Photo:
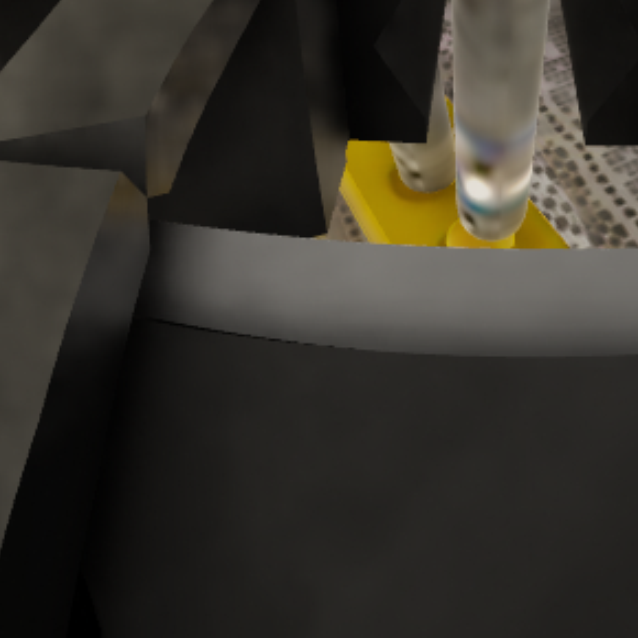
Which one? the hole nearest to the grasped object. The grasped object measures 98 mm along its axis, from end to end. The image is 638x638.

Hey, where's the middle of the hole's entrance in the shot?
[480, 238]
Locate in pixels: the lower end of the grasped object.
[491, 221]
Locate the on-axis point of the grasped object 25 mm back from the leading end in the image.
[494, 153]
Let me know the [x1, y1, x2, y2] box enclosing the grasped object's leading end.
[462, 198, 519, 244]
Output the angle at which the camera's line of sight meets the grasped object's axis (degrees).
34
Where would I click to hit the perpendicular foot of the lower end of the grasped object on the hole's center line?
[476, 212]
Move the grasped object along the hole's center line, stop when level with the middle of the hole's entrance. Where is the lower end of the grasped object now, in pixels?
[494, 247]
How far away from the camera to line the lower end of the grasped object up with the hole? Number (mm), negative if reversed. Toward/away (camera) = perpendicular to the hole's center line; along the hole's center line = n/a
3
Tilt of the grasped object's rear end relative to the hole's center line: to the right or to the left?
right
